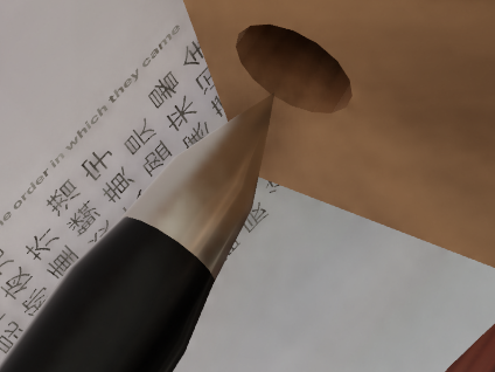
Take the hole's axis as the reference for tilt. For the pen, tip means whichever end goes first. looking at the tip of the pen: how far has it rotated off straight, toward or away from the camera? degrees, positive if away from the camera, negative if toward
-1.7°
